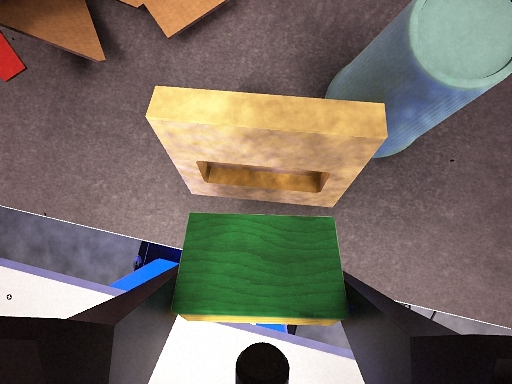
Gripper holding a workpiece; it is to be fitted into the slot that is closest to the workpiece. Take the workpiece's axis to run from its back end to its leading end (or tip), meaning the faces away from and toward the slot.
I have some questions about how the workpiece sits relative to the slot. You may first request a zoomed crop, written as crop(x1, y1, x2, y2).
crop(150, 90, 420, 360)
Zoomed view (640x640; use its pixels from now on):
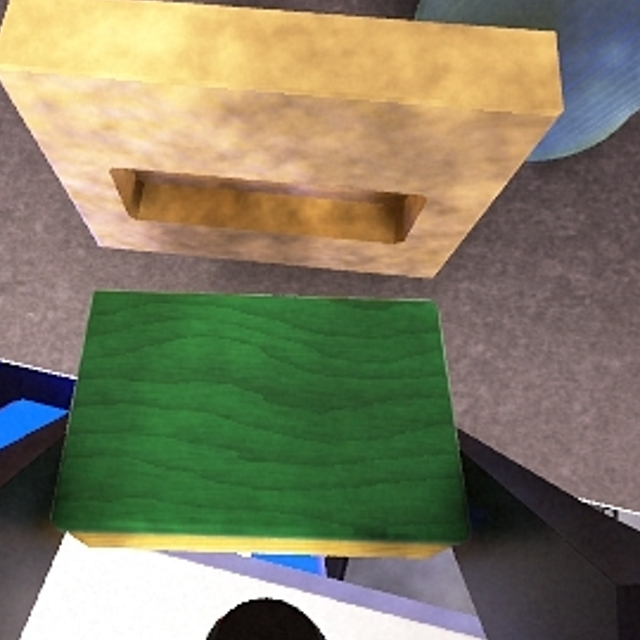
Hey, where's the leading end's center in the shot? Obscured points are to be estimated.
(263, 319)
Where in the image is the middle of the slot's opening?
(265, 208)
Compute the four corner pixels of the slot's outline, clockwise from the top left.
(106, 166), (429, 195), (402, 244), (129, 219)
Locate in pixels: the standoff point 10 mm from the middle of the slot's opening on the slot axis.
(261, 245)
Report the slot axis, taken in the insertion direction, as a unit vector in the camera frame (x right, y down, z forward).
[0.10, -0.92, 0.38]
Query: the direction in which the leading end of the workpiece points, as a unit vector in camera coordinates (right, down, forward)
[0.03, -0.84, 0.54]
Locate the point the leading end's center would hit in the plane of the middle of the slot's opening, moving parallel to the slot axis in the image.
(275, 201)
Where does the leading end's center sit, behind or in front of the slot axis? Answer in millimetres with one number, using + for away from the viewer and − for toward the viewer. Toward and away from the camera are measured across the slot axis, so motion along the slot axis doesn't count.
-4
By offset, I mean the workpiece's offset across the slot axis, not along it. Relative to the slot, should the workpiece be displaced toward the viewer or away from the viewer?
Away from the viewer
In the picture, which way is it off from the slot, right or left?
right
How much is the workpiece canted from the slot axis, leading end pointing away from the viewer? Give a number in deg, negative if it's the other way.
10.3
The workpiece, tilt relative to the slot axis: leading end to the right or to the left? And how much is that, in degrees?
left, 4.1°
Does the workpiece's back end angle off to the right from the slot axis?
yes
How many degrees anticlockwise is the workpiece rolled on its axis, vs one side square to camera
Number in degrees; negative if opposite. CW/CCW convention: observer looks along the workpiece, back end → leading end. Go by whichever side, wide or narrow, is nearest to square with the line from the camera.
-1.2
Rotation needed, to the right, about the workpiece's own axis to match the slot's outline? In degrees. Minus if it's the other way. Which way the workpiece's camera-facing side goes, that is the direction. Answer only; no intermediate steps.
-0.4
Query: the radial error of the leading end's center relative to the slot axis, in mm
5 mm
